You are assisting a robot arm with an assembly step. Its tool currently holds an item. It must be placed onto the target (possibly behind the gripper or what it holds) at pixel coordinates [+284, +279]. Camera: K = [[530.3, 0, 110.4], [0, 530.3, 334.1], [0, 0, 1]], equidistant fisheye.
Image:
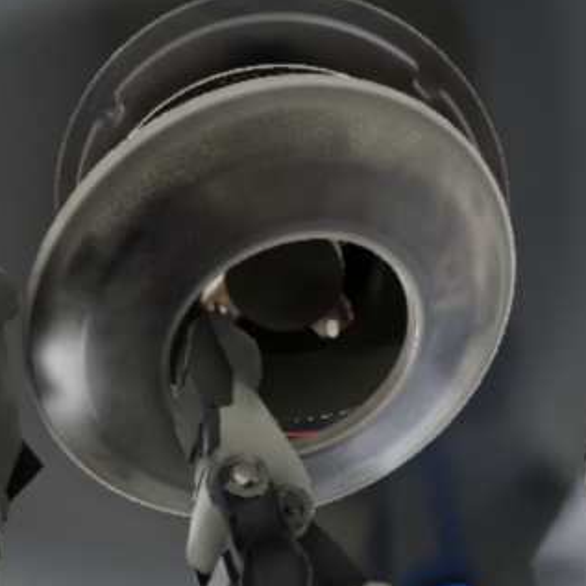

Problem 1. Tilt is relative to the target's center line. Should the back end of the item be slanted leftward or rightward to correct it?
It should be slanted leftward.
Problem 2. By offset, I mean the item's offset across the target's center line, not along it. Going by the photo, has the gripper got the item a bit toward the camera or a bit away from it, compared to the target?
A bit toward the camera, 1.3 mm.
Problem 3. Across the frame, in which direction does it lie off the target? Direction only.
right
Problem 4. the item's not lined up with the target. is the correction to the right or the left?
to the left
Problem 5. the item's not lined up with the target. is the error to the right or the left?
to the right
